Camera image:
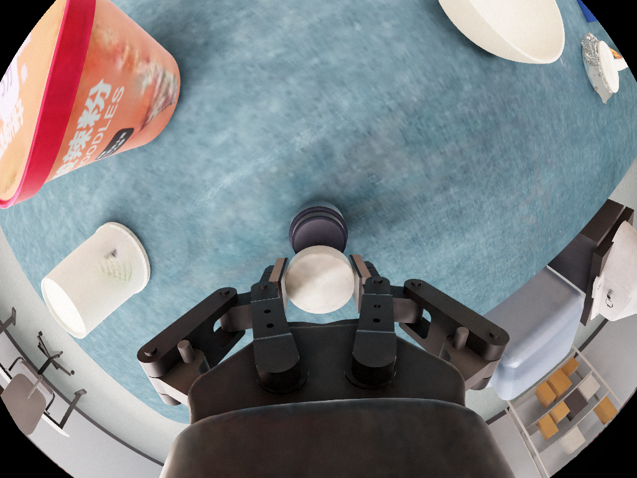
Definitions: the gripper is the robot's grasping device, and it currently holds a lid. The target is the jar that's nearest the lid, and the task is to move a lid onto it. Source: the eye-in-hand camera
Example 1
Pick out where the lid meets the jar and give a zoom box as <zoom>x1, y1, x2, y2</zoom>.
<zoom>240, 130, 420, 310</zoom>
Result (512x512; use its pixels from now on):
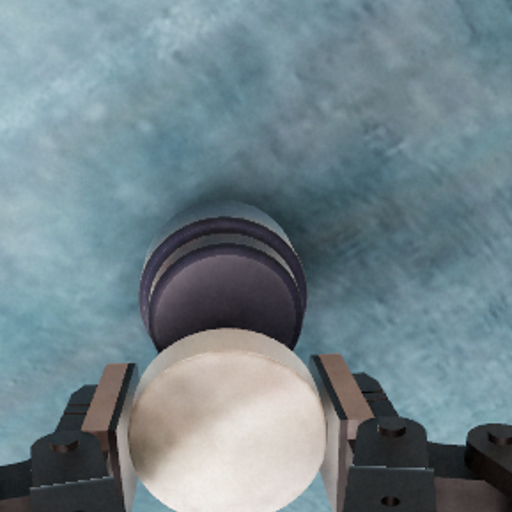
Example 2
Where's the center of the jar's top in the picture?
(226,321)
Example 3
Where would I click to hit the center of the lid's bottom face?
(226,414)
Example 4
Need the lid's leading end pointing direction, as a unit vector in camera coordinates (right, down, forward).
[-0.03, -0.34, 0.94]
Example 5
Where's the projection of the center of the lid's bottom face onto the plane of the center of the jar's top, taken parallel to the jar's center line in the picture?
(224,389)
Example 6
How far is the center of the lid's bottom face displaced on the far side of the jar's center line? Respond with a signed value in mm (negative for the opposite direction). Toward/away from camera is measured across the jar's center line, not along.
17
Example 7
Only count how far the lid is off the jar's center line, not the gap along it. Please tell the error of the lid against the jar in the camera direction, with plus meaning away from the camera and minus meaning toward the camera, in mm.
+17 mm
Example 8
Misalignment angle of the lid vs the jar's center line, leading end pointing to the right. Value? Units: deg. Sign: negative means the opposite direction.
1
